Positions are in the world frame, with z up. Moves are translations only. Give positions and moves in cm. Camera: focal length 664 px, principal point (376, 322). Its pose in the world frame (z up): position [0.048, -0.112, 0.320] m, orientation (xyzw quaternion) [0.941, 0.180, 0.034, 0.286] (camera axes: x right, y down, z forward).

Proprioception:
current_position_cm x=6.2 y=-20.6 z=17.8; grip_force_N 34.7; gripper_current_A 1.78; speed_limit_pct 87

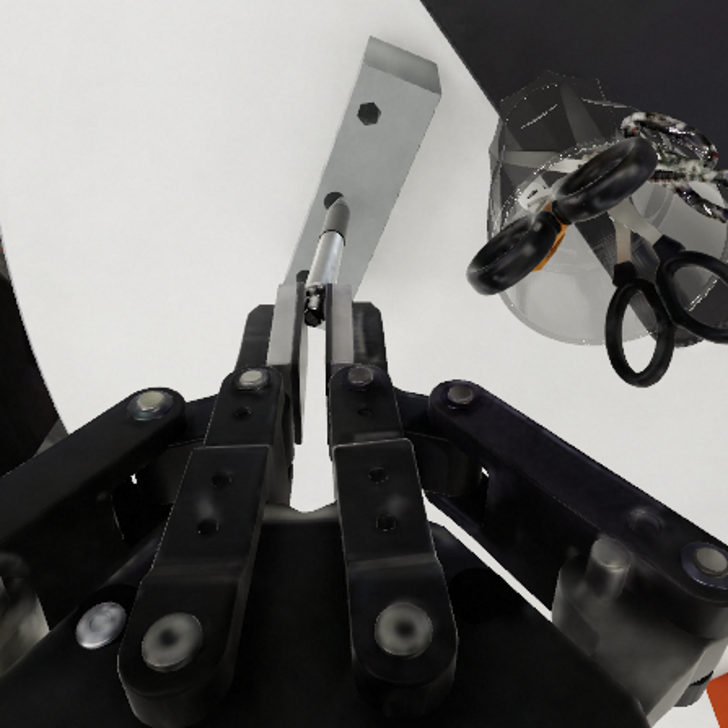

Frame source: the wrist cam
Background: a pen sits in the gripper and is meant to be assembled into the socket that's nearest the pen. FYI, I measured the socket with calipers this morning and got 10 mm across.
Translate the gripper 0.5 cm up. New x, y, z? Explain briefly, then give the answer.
Now at x=6.2 y=-20.6 z=17.8
Move by x=0.0 y=0.0 z=0.5
x: 6.2 + 0.0 = 6.2
y: -20.6 + 0.0 = -20.6
z: 17.8 + 0.5 = 18.3
So: x=6.2 y=-20.6 z=18.3
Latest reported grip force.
34.7 N
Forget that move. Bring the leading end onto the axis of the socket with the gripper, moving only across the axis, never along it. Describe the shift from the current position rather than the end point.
x=-0.2 y=-0.5 z=0.0
